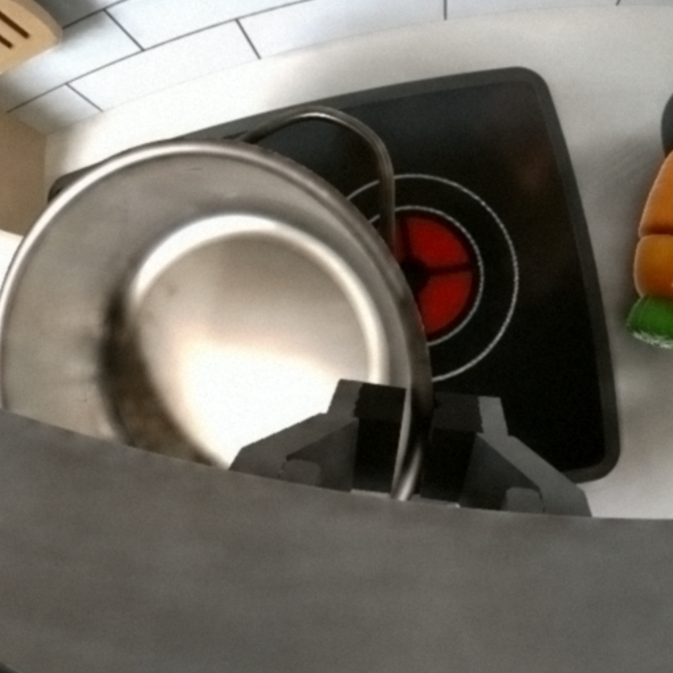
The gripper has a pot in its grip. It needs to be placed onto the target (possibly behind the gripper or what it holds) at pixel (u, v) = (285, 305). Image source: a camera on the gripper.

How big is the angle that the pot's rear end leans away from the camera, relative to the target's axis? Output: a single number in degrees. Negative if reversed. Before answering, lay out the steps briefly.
Leading end at [239, 368]
50 mm back along its center line: [167, 392]
If it were straight, that would be at [162, 372]
The difference has a component of 6.6 px toward the camera
At about 3.68 px/mm, that's 6.6 / 3.68 = 1.8 mm
Its rear end leans asin(1.8 / 50) = 2° that way, so its leading end points away from the camera
So: -2
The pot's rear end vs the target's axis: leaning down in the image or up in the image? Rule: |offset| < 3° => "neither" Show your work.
Leading end at [239, 368]
50 mm back along its center line: [167, 392]
If it were straight, that would be at [162, 372]
The difference has a component of 18.6 px down in the image
At about 4.2 px/mm, that's 18.6 / 4.2 = 4.4 mm
Its rear end leans asin(4.4 / 50) = 5° that way, so its leading end points up in the image
So: down
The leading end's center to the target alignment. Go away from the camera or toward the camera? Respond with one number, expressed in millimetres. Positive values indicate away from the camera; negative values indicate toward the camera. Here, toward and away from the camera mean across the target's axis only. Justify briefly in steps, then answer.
Leading end at [239, 368], target at [285, 305]
Gap along the axis ≈ 57.4 mm
Pushed straight on, it lands at [287, 365]
Its miss has a component of 10.1 px toward the camera
Scale that way ≈ 2.2 px/mm
Offset = 10.1 / 2.2 = 4.6 mm
So: 4.6
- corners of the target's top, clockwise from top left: [53, 189], [531, 77], [607, 463], [78, 505]
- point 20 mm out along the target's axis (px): [271, 300]
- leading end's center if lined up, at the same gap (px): [237, 289]
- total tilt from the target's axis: 5°
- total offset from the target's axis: 26.3 mm
